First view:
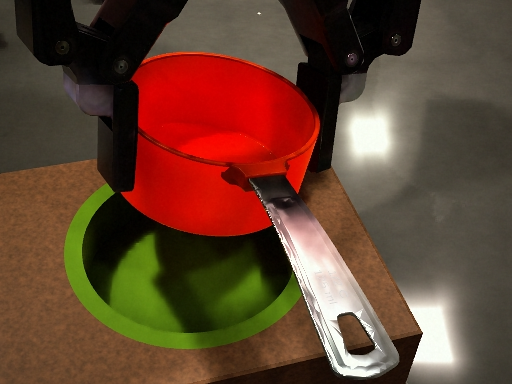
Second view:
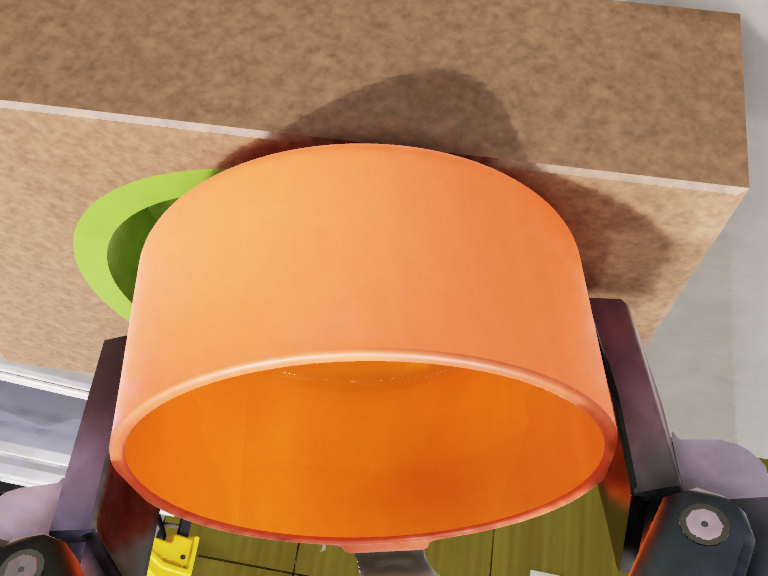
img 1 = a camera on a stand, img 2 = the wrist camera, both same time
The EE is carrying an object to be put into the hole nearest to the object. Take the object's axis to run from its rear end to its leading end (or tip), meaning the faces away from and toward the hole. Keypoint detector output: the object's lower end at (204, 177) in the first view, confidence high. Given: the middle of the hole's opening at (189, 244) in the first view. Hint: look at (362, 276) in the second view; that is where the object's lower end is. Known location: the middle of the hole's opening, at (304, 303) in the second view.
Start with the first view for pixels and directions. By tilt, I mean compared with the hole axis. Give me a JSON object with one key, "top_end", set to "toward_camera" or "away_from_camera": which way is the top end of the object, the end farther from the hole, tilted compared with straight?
{"top_end": "away_from_camera"}
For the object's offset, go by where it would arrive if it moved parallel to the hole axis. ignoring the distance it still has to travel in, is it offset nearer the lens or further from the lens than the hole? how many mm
further from the lens, 29 mm
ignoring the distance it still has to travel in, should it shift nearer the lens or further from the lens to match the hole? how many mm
nearer the lens, 29 mm
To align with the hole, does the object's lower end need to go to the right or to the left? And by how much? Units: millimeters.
left, 5 mm
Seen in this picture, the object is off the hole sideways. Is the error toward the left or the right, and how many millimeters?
Toward the right, 5 mm
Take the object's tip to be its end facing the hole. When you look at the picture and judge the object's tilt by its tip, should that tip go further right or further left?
The tip should go further right.
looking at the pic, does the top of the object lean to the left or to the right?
right
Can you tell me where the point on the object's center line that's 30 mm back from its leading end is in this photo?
(217, 111)
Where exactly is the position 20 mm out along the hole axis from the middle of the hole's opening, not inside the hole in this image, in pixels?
(190, 205)
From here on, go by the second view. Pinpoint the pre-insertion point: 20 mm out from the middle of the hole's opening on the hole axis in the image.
(285, 400)
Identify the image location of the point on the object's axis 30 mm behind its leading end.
(364, 448)
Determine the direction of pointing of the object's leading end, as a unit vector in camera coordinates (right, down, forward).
[-0.02, -0.85, 0.52]
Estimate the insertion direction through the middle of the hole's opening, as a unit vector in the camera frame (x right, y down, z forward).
[0.13, -0.88, 0.45]
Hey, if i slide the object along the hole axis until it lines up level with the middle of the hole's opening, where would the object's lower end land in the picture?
(368, 243)
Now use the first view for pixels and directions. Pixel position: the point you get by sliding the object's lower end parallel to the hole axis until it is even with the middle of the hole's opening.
(204, 189)
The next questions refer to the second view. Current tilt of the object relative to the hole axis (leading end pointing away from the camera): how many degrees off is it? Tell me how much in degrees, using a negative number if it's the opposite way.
6
